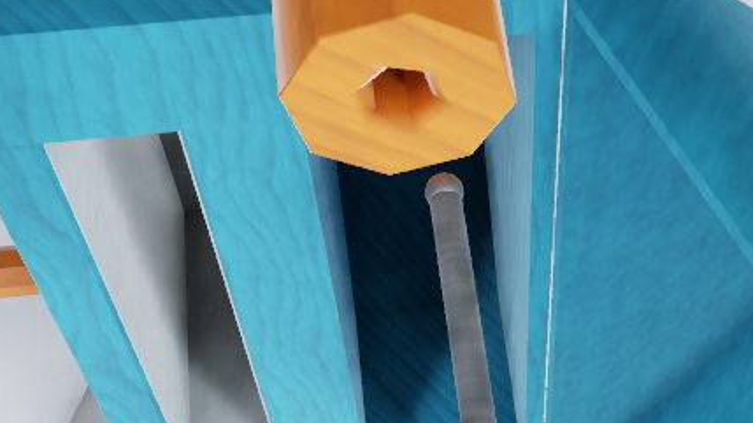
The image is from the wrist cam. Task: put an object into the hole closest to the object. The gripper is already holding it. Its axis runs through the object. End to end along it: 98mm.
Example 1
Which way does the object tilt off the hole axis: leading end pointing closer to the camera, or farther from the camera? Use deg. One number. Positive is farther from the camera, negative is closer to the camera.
0
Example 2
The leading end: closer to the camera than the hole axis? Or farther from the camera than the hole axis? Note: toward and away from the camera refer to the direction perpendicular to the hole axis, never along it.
closer
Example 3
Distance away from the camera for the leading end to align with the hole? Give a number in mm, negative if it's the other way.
3
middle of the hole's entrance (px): (400, 101)
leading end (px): (442, 176)
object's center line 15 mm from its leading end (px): (462, 310)
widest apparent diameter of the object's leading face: 38 px
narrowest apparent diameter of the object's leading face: 23 px
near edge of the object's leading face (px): (440, 165)
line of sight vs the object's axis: 52 deg
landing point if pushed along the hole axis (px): (429, 80)
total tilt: 1 deg
